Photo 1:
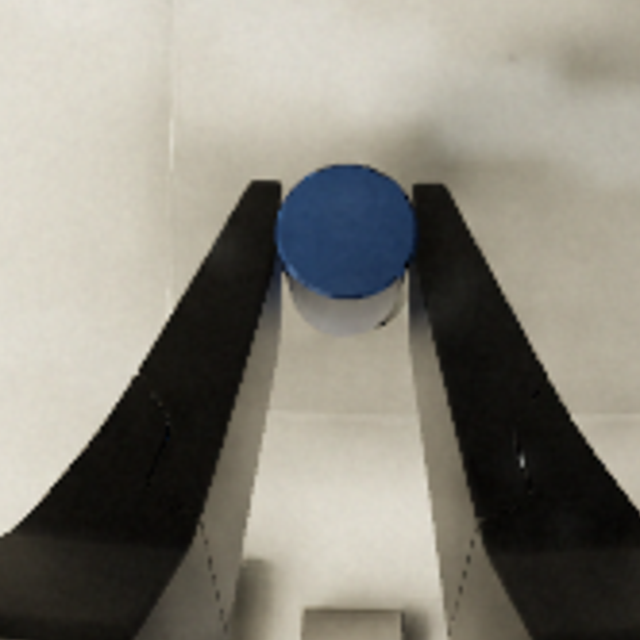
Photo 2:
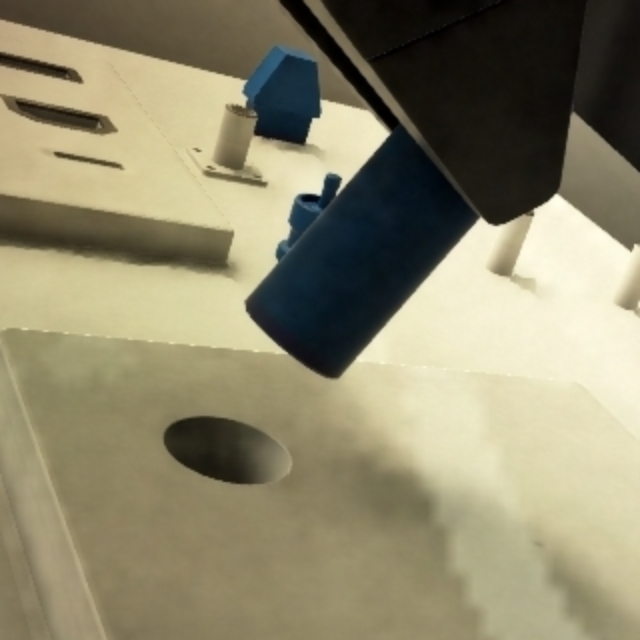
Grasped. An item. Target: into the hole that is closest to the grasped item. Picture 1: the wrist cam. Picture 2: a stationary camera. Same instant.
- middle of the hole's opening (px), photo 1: (358,284)
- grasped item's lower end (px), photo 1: (344,284)
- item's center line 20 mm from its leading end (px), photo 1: (345,266)
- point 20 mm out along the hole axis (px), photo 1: (358,326)
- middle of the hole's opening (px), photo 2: (229,448)
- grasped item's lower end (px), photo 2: (290,342)
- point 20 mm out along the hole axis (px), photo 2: (268,318)
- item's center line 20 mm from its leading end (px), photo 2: (388,231)
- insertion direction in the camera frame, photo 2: [-0.37, 0.86, 0.36]
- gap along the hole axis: 15.8 mm
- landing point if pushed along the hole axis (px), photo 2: (259,440)
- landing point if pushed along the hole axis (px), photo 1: (344,254)

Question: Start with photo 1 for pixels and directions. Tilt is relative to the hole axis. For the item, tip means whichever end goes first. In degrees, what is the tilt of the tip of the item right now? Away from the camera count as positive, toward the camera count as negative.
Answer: +26°

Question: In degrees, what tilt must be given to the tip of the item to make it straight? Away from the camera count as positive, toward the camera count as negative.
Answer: -26°

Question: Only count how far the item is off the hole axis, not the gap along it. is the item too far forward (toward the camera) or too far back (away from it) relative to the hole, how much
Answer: too far forward, 5.2 mm

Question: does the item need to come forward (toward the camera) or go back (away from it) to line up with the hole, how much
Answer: back, 5.2 mm

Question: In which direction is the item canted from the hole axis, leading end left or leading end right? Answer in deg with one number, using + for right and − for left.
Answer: -1

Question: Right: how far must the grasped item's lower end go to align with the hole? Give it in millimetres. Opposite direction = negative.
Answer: 2.2

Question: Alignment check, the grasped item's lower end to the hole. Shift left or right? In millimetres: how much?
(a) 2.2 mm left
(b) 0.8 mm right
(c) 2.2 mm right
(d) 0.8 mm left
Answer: c
